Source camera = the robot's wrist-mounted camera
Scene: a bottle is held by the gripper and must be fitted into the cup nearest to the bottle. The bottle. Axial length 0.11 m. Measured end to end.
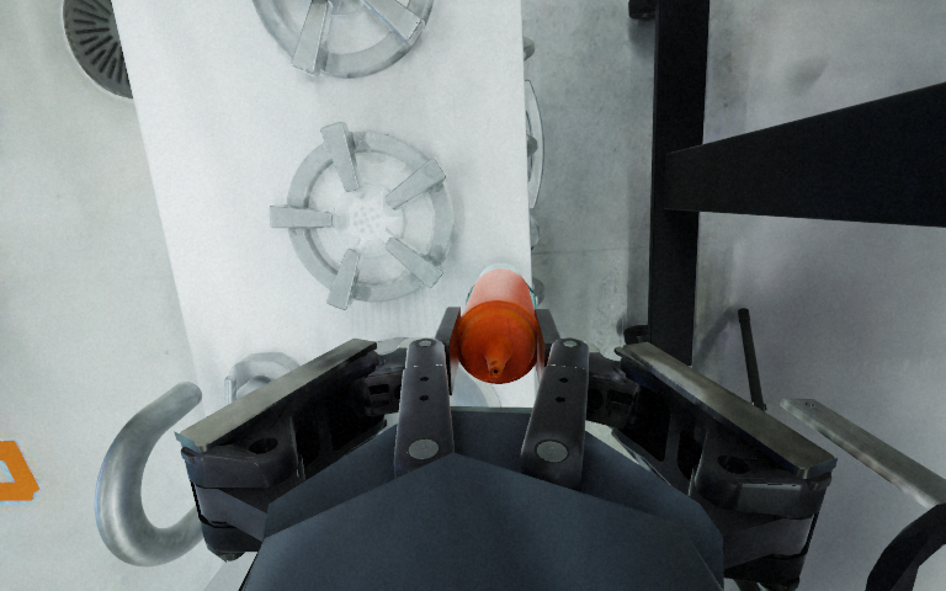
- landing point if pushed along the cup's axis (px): [500, 287]
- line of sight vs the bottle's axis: 13 degrees

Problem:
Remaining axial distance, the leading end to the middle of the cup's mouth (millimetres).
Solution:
Unclear when looking along the axis: roughly 6 to 35 mm. A look from the side would help.
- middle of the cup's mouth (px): [500, 308]
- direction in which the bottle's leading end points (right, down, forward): [0.08, -0.22, 0.97]
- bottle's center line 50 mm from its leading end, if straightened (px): [501, 320]
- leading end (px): [500, 296]

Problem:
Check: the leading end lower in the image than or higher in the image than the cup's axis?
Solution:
higher

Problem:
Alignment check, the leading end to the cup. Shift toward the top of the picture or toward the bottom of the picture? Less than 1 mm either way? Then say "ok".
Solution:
down
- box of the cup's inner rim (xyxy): [466, 274, 535, 340]

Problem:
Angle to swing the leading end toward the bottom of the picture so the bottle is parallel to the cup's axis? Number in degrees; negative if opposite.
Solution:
-1
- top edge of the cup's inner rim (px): [501, 274]
